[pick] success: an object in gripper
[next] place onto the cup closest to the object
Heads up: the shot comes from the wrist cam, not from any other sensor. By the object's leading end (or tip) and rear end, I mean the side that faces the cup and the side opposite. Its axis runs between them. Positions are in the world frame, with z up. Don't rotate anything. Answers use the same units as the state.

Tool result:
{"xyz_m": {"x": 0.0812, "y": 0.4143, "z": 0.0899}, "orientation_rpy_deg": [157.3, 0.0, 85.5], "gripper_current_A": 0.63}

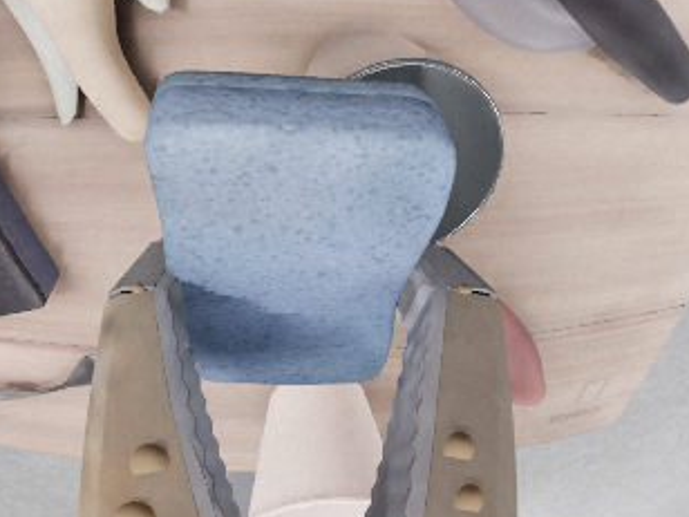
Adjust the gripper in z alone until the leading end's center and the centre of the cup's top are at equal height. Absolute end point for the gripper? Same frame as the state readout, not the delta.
{"x": 0.0812, "y": 0.4143, "z": 0.0736}
